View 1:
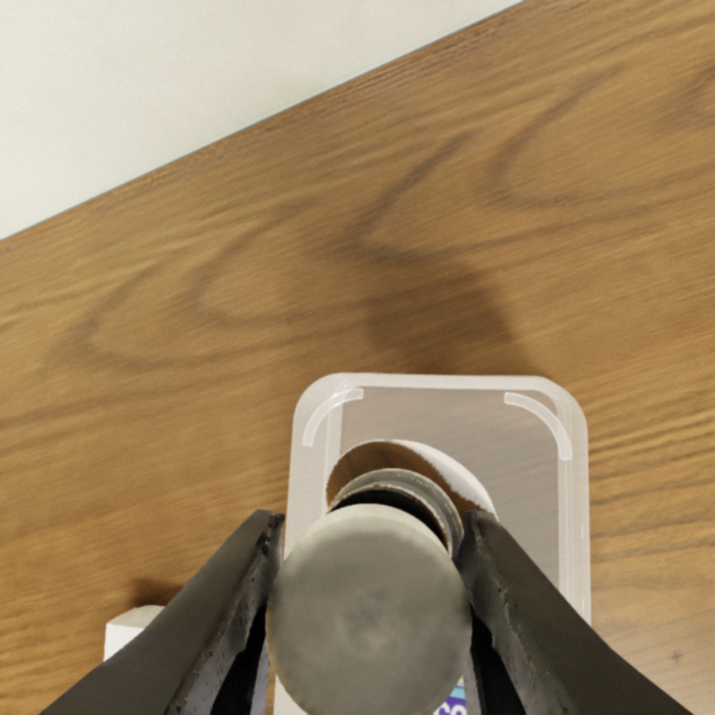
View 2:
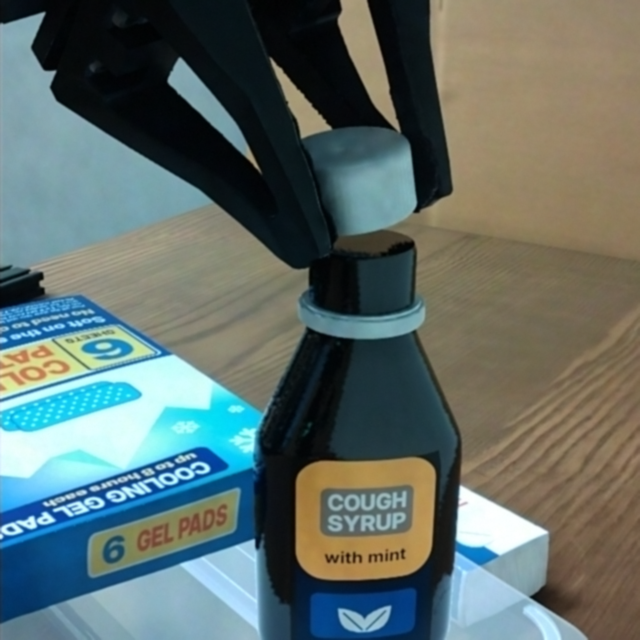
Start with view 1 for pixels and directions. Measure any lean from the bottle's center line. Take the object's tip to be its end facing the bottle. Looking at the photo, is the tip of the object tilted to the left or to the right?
To the left.
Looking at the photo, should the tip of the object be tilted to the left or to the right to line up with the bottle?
To the right.
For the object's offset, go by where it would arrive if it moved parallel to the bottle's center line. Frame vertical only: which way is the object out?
Toward the bottom
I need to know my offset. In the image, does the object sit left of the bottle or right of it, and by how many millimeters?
Left of it, 0.6 mm
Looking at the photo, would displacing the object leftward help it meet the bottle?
No
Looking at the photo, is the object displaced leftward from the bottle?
Yes
